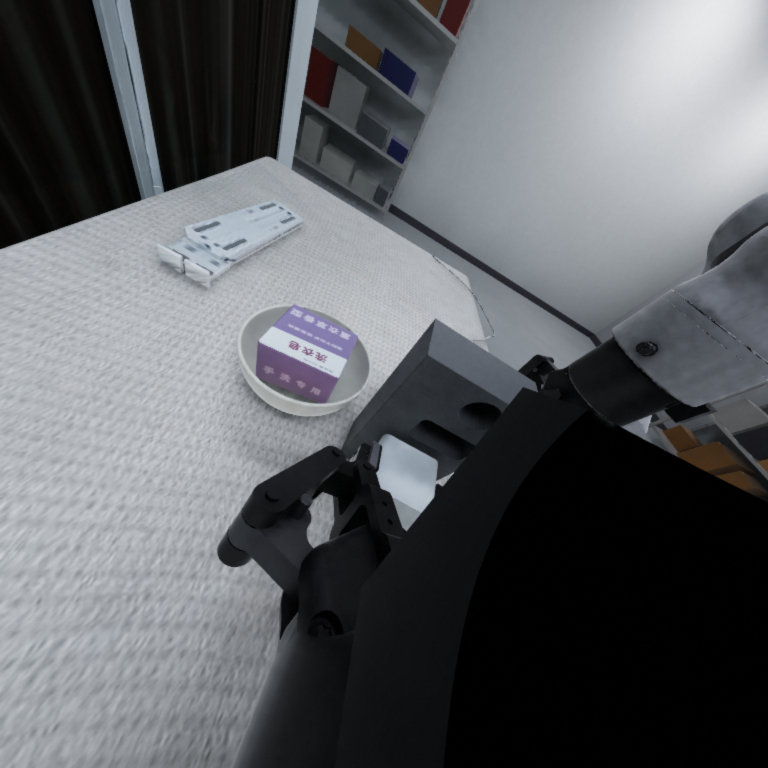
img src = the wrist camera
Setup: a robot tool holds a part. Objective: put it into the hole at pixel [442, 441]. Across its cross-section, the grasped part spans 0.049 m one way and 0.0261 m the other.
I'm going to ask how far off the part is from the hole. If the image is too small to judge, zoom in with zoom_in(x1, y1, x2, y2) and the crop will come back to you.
zoom_in(280, 390, 490, 600)
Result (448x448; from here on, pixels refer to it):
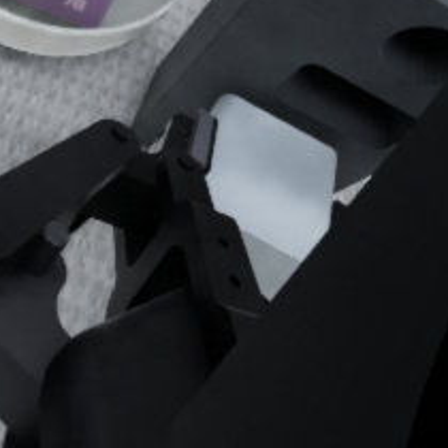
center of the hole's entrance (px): [346, 109]
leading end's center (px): [267, 141]
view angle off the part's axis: 45°
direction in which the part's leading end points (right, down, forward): [0.27, -0.46, 0.85]
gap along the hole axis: 9 mm
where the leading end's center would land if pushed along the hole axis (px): [272, 120]
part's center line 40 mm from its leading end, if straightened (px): [244, 249]
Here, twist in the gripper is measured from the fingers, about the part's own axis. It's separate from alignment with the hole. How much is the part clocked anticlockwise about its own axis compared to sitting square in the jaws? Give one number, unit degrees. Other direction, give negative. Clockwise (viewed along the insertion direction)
+7
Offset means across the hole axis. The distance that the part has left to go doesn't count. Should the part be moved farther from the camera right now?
No
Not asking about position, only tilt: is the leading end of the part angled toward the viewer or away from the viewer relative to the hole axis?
away
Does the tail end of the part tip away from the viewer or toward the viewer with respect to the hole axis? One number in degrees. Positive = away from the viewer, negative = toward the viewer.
-15
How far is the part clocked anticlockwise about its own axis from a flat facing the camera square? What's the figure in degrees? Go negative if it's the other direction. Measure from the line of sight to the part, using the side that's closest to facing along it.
-15
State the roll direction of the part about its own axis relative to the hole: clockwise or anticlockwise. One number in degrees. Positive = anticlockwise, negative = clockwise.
+7
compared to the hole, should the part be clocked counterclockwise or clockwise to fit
clockwise
